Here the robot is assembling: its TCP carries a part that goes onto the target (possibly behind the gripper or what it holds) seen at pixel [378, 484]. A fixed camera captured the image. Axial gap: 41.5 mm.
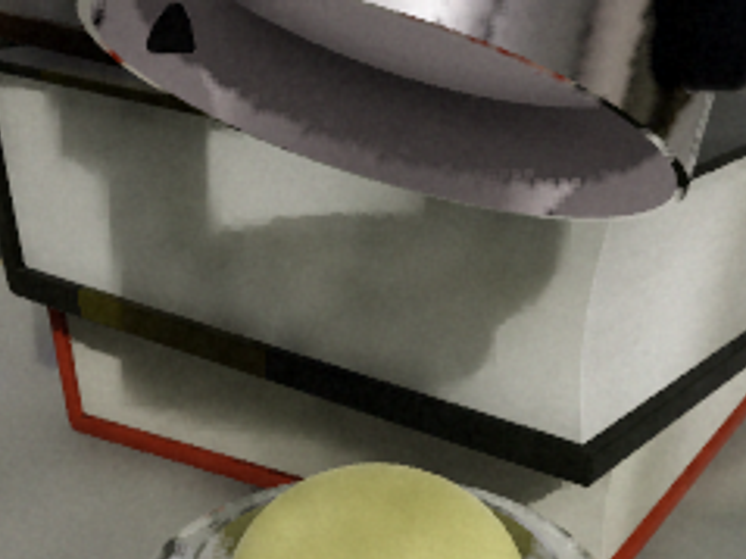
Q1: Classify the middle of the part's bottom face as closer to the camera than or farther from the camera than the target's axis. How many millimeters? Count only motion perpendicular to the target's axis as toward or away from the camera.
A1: 0.4 mm closer
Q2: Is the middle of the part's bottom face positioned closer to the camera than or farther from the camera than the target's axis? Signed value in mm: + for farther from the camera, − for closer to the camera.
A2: -0.4
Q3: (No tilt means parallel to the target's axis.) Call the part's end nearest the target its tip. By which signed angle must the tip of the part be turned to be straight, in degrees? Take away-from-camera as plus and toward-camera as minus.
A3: +24.2°
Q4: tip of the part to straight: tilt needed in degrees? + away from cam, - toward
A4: +24.2°
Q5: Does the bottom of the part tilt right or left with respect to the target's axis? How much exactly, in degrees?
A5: 12.8 degrees left
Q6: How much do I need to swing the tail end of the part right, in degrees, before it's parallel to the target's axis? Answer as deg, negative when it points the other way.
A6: -12.8
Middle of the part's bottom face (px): [392, 121]
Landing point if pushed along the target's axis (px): [390, 485]
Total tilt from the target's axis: 27.2 degrees
